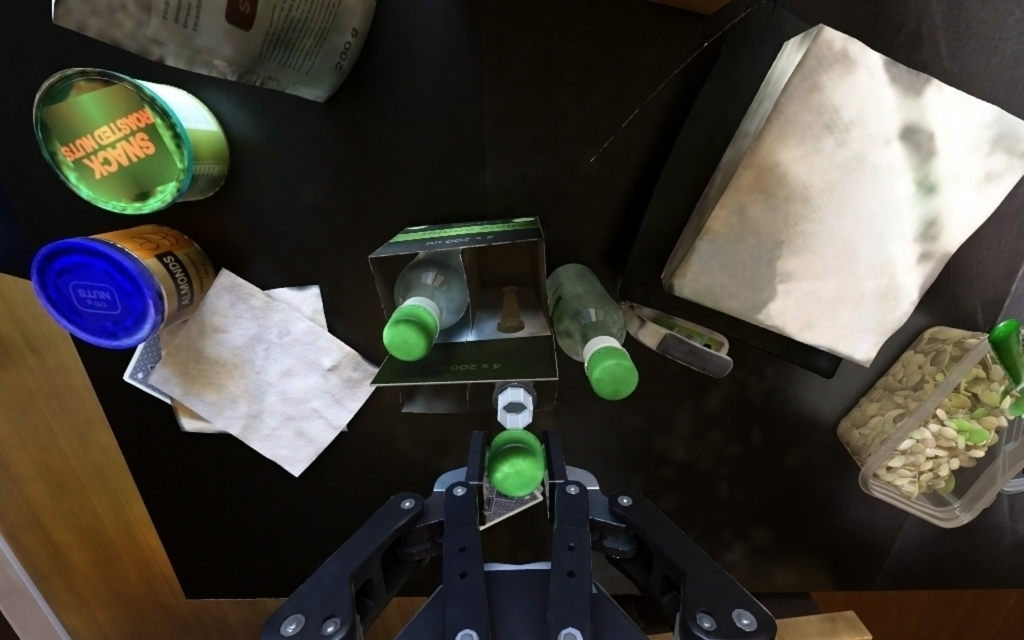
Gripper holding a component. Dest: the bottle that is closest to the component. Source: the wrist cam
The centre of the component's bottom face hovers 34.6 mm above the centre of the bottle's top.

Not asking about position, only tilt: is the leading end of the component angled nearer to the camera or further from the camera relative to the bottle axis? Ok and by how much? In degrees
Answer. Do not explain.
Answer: Further, 15°
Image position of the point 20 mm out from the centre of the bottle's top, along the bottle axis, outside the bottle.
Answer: [515, 437]
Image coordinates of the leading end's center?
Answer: [515, 454]
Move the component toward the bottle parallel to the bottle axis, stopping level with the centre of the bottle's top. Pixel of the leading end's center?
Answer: [514, 412]
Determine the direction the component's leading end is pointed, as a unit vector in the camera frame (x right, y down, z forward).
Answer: [0.00, -0.11, 0.99]
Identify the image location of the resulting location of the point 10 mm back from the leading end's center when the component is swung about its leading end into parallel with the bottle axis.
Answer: [516, 469]
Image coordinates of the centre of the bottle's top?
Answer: [515, 414]
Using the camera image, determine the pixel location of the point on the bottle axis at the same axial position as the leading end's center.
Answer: [516, 457]
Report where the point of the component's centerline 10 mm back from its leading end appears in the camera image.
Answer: [516, 463]
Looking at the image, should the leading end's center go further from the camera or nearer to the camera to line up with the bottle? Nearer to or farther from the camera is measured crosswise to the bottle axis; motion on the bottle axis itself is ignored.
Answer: Further
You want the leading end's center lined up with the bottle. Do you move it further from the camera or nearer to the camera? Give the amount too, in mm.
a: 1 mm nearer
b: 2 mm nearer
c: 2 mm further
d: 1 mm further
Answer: c
